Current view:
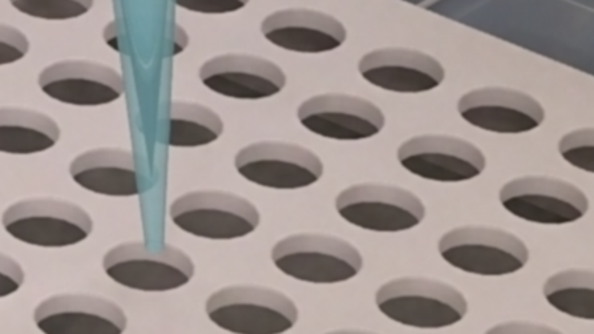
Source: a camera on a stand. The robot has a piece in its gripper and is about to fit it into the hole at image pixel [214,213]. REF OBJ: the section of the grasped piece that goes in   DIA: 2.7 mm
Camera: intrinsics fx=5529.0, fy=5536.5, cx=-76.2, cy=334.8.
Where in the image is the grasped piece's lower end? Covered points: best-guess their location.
x=154, y=247
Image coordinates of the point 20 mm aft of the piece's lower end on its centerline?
x=145, y=52
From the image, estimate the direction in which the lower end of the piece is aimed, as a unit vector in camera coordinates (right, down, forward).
[0.06, 0.81, 0.59]
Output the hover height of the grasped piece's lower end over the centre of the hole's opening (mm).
0.3 mm
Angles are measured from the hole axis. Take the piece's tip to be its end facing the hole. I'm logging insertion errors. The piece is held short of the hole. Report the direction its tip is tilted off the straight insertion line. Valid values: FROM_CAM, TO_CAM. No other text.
FROM_CAM
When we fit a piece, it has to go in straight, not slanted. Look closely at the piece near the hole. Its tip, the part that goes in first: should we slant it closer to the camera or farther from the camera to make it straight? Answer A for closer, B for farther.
A
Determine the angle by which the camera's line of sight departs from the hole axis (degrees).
57°
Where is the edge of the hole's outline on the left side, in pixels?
x=170, y=209
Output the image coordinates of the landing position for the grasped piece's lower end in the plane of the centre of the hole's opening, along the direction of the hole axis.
x=154, y=249
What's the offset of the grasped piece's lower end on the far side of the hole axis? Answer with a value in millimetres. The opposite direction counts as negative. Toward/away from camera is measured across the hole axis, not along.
-6.8
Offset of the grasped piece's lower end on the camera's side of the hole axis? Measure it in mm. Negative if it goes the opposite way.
6.8
